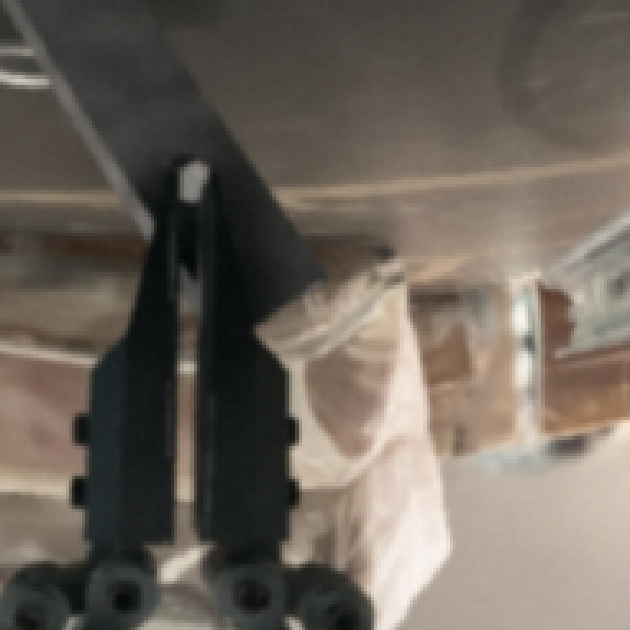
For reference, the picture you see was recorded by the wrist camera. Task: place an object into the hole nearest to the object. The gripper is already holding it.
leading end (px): [189, 186]
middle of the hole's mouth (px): [183, 174]
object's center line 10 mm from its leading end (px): [195, 175]
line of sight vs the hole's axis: 12°
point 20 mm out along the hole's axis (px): [197, 150]
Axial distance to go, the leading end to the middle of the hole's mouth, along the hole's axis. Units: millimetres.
Can't tell exactly from nearly end-on: roughly 0 to 13 mm. A side view would help.
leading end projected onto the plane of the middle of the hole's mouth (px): [186, 189]
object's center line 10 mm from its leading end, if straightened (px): [196, 175]
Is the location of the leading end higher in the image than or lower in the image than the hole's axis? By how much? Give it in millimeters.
lower, 3 mm
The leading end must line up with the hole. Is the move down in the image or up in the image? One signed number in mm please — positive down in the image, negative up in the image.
-3
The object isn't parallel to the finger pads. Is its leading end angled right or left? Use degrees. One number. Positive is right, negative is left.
-2
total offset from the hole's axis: 3 mm
